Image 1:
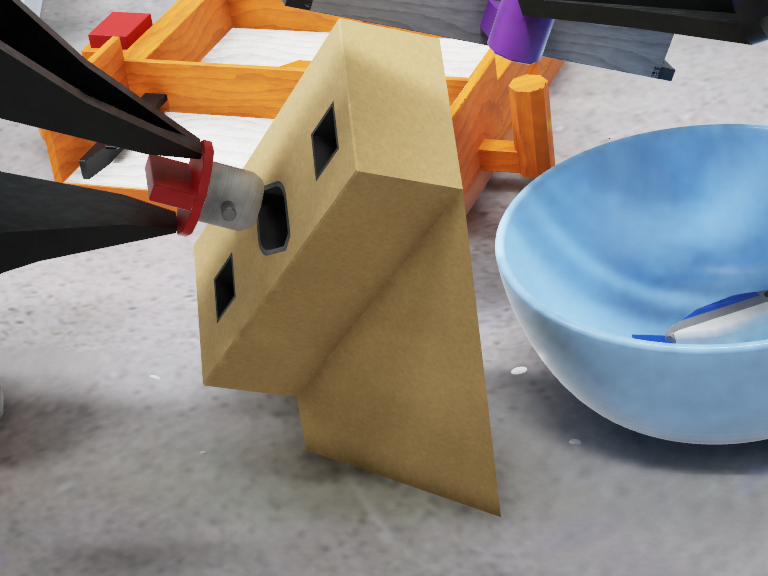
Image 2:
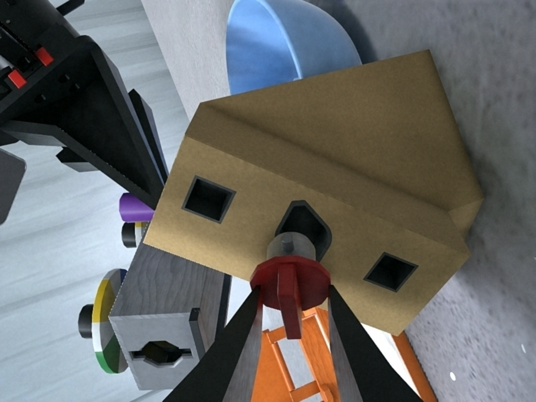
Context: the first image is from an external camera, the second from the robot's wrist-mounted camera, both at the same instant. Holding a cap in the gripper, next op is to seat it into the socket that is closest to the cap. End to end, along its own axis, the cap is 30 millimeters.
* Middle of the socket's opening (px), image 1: (272, 218)
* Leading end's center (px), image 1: (256, 204)
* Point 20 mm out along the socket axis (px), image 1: (203, 207)
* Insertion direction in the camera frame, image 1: [0.91, 0.13, 0.40]
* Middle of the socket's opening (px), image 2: (303, 238)
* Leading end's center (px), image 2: (291, 245)
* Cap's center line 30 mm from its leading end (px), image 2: (290, 317)
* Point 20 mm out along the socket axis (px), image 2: (304, 274)
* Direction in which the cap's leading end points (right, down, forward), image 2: [0.05, -0.66, 0.75]
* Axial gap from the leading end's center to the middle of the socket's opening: 6.5 mm
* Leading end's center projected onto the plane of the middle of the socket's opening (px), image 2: (291, 234)
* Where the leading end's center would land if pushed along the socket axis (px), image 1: (278, 207)
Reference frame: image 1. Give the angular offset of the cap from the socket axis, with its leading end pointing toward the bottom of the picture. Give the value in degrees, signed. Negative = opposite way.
5
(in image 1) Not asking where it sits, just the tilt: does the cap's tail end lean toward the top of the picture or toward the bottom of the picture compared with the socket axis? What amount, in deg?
Up, 5°
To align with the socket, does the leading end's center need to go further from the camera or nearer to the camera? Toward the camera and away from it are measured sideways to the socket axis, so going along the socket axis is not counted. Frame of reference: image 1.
Further
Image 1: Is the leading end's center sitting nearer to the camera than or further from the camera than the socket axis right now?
Nearer
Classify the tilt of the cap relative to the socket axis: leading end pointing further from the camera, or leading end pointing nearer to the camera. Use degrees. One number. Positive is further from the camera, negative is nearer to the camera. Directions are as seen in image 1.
-8
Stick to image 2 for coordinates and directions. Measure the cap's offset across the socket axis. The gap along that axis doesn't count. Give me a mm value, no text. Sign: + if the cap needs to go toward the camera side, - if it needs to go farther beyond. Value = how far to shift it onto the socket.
-1.8
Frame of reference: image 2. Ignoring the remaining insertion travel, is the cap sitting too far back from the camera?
No.
